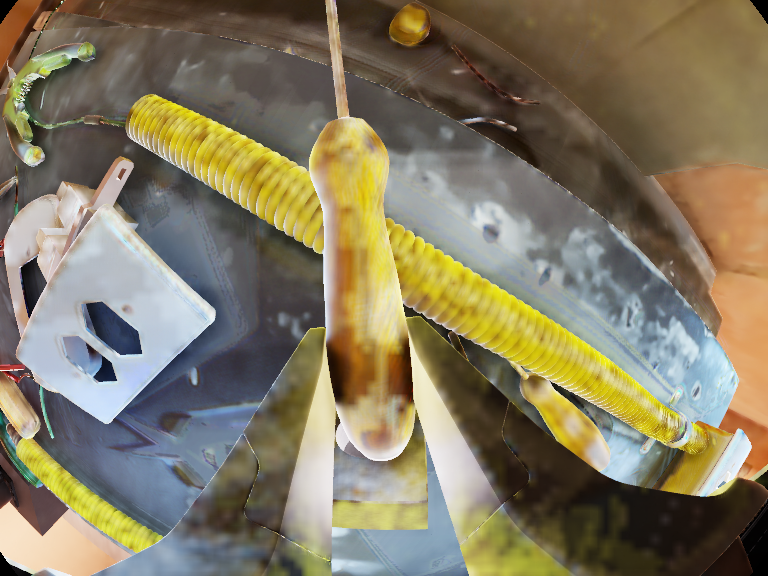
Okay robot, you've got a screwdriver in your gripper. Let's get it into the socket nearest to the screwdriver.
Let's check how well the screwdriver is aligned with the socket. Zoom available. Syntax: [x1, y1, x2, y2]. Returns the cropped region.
[260, 220, 590, 550]
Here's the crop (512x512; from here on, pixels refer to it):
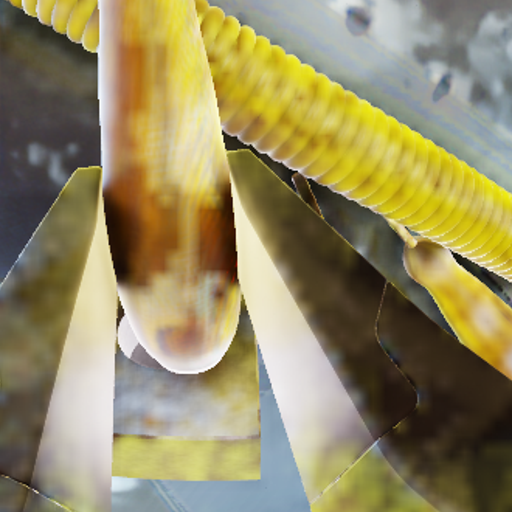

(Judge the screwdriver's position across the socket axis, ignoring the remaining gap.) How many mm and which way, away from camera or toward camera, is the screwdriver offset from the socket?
9 mm toward the camera.

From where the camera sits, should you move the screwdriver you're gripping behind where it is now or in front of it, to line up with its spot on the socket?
Behind

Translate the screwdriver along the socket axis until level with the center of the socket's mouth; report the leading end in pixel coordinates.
(194, 358)

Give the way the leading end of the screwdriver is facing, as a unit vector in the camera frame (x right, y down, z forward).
[0.11, 0.92, 0.37]

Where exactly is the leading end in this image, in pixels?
(193, 353)

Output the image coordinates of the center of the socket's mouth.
(171, 328)

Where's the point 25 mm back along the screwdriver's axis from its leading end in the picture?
(177, 257)

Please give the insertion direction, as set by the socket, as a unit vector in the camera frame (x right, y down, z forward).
[0.10, 0.89, 0.45]

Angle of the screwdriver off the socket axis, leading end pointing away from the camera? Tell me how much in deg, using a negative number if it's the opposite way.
-5

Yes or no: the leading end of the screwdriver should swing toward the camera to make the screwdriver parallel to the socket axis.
no

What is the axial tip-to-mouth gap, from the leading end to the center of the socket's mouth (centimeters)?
0.2 cm
